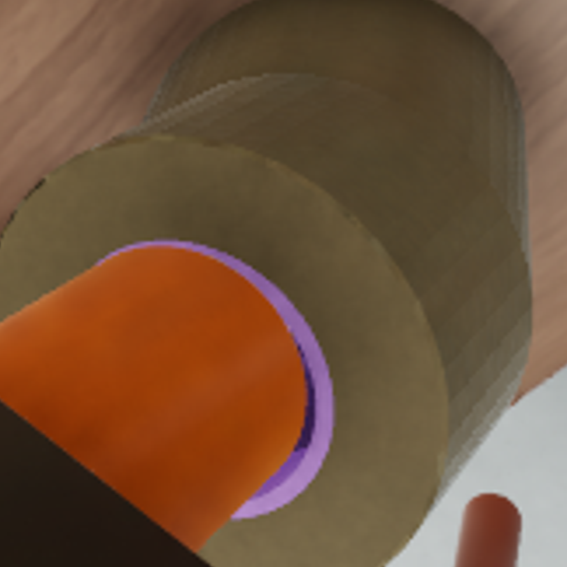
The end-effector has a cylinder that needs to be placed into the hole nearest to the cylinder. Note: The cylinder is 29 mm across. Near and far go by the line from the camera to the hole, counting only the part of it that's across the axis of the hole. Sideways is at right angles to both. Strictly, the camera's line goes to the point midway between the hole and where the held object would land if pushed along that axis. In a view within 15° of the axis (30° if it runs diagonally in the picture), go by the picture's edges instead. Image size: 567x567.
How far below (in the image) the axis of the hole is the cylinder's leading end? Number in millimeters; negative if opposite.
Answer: -1.6
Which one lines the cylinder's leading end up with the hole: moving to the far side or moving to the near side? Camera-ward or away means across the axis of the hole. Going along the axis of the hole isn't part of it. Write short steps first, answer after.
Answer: Leading end at (180, 371), hole at (187, 383)
Gap along the axis ≈ 18.9 mm
Pushed straight in, it lands at (255, 310)
Its miss has a component of 99.5 px to the near side
Scale that way ≈ 6.8 px/mm
Offset = 99.5 / 6.8 = 14.6 mm
So: far side
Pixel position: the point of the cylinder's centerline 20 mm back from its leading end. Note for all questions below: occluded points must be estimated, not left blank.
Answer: (83, 447)
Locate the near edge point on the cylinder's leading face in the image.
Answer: (270, 297)
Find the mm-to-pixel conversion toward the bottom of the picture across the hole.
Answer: 8.1
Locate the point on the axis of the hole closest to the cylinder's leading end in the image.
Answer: (110, 446)
